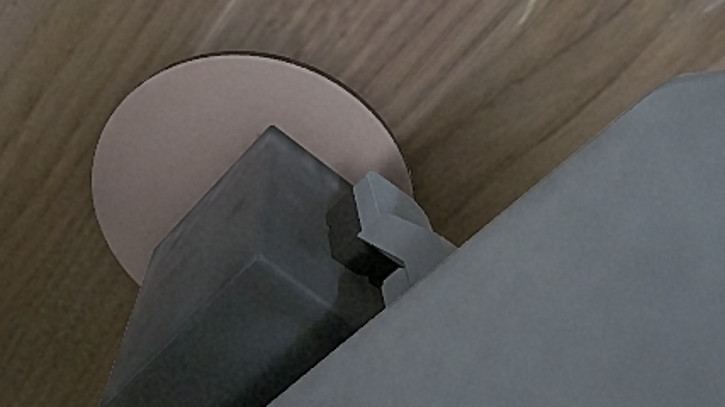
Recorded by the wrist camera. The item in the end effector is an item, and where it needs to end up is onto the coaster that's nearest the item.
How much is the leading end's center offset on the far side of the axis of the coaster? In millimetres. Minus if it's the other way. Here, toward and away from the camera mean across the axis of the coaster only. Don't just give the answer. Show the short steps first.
Leading end at (288, 246), coaster at (245, 209)
Gap along the axis ≈ 16.1 mm
Pushed straight on, it lands at (294, 213)
Its miss has a component of 9.0 px closer to the camera
Scale that way ≈ 2.83 px/mm
Offset = 9.0 / 2.83 = 3.2 mm
So: -3.2

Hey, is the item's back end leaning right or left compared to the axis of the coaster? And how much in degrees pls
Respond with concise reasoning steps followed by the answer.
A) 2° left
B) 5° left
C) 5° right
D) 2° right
Leading end at (288, 246)
30 mm back along its center line: (285, 327)
If it were straight, that would be at (274, 325)
The difference has a component of 11.2 px right
At about 4.4 px/mm, that's 11.2 / 4.4 = 2.5 mm
Its back end leans asin(2.5 / 30) = 5° that way, so its leading end points left
So: C

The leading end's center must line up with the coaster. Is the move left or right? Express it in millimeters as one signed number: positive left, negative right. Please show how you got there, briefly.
Leading end at (288, 246), coaster at (245, 209)
Gap along the axis ≈ 16.1 mm
Pushed straight on, it lands at (294, 213)
Its miss has a component of 48.5 px right
Scale that way ≈ 3.39 px/mm
Offset = 48.5 / 3.39 = 14.3 mm
So: 14.3

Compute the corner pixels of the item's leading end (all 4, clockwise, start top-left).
(271, 121), (432, 244), (302, 354), (152, 249)

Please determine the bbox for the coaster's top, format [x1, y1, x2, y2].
[91, 56, 416, 339]

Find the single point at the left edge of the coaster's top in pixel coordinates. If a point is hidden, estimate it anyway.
(90, 167)
